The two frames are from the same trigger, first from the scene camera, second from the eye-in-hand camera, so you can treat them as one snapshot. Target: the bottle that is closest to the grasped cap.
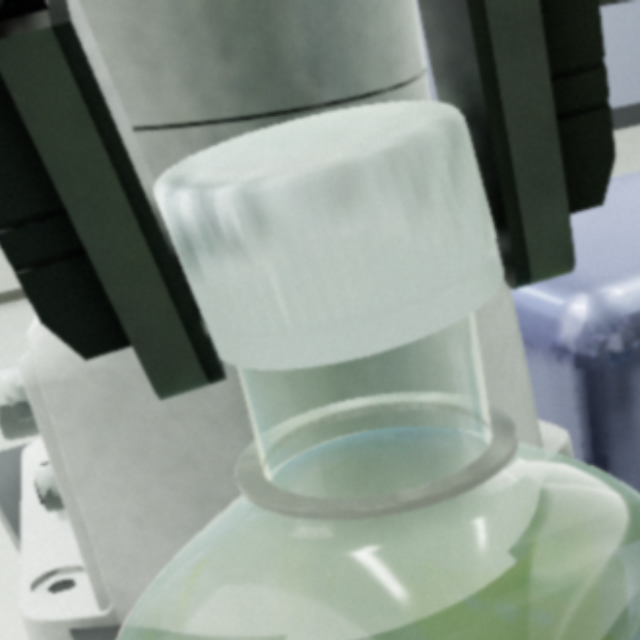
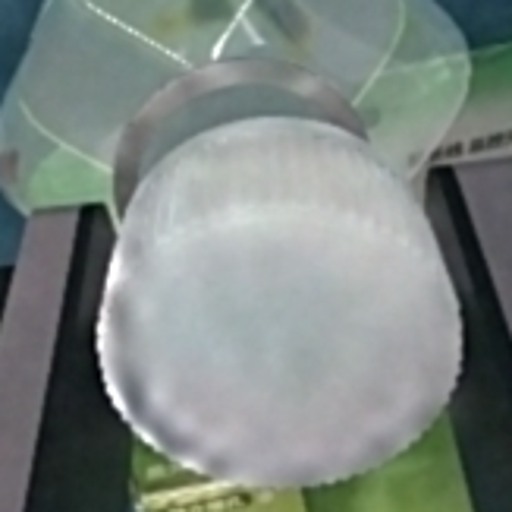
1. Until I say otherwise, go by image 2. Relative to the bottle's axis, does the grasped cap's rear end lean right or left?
left
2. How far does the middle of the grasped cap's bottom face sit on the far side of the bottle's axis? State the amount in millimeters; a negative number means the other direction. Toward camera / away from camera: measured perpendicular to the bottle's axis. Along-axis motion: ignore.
0
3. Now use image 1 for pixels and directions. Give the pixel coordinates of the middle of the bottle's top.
x=378, y=445
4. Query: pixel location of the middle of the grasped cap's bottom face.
x=359, y=306
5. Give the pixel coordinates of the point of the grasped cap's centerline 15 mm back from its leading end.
x=315, y=167
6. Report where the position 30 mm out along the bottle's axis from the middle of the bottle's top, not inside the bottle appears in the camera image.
x=326, y=177
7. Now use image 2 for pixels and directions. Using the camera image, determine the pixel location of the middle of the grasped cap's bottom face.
x=270, y=258
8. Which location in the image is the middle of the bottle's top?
x=243, y=187
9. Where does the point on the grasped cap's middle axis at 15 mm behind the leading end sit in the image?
x=275, y=348
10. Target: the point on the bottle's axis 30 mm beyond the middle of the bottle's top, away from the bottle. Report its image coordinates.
x=283, y=336
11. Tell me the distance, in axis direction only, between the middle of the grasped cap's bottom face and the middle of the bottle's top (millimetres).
16 mm
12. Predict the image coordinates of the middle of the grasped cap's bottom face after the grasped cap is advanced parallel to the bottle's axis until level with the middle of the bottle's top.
x=250, y=188
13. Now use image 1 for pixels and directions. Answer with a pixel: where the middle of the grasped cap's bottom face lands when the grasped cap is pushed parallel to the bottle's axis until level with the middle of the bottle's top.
x=385, y=444
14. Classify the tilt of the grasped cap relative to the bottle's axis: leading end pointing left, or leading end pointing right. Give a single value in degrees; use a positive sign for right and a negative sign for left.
7
